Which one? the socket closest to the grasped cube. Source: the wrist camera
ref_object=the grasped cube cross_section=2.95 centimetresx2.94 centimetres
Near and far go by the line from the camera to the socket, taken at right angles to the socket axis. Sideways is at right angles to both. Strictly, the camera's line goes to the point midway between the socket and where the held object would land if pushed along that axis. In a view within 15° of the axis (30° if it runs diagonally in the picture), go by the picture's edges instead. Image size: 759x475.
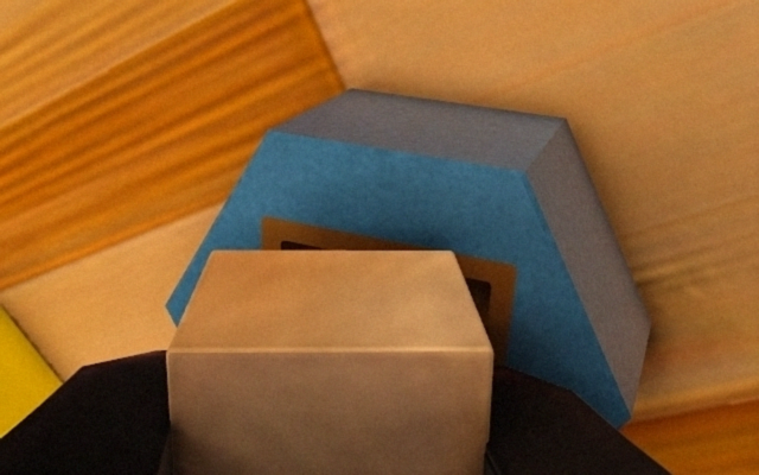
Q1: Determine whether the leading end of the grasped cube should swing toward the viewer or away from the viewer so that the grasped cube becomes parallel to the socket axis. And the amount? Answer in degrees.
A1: toward, 18°
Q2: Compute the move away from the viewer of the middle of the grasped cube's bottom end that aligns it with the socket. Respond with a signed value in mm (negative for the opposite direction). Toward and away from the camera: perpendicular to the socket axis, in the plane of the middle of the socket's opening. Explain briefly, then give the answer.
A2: Leading end at [333, 360], socket at [376, 358]
Gap along the axis ≈ 16.8 mm
Pushed straight in, it lands at [380, 305]
Its miss has a component of 43.7 px toward the viewer
Scale that way ≈ 5.75 px/mm
Offset = 43.7 / 5.75 = 7.6 mm
Answer: 7.6
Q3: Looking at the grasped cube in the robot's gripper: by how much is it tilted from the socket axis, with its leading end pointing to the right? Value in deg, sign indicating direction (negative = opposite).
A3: -16
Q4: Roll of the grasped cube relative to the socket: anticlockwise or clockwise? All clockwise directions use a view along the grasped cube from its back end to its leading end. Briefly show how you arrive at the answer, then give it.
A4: Across its leading end, its midline runs from [215, 360] to [449, 359]
Matched to the socket, that would run from [215, 355] to [448, 365]
So it's rolled about 3° anticlockwise
Answer: anticlockwise
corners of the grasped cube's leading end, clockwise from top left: [210, 248], [453, 248], [444, 462], [219, 464]
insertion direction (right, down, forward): [0.36, -0.34, 0.87]
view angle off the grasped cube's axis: 25°
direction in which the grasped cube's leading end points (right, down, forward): [-0.04, -0.29, 0.96]
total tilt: 24°
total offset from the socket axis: 8.8 mm
